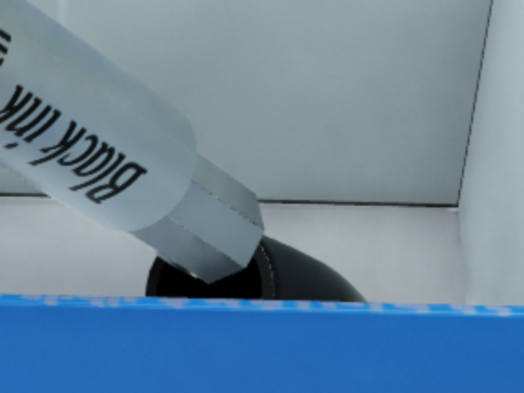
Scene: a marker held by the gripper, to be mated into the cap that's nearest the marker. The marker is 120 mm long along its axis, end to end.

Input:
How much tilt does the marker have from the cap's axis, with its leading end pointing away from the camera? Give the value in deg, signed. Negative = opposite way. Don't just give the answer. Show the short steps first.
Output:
If it were straight, the marker would be seen about 29° from end-on
It's seen about 33° from end-on
Its tail end leans 33 - 29 = 4° farther from the camera, so its leading end points closer to the camera
Answer: -4
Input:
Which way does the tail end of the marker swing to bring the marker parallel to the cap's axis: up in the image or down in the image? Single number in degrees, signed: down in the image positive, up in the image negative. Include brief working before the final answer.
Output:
Leading end at (216, 231)
50 mm back along its center line: (54, 124)
If it were straight, that would be at (56, 165)
The difference has a component of 37.9 px up in the image
At about 7.21 px/mm, that's 37.9 / 7.21 = 5.3 mm
Its tail end leans asin(5.3 / 50) = 6° that way, so its leading end points down in the image
Answer: 6
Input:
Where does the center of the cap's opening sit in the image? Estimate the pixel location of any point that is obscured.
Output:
(208, 291)
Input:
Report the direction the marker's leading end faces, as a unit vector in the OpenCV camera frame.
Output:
[0.43, 0.31, 0.85]
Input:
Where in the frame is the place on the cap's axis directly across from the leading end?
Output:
(197, 286)
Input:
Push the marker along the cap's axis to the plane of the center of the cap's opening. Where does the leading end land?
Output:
(228, 236)
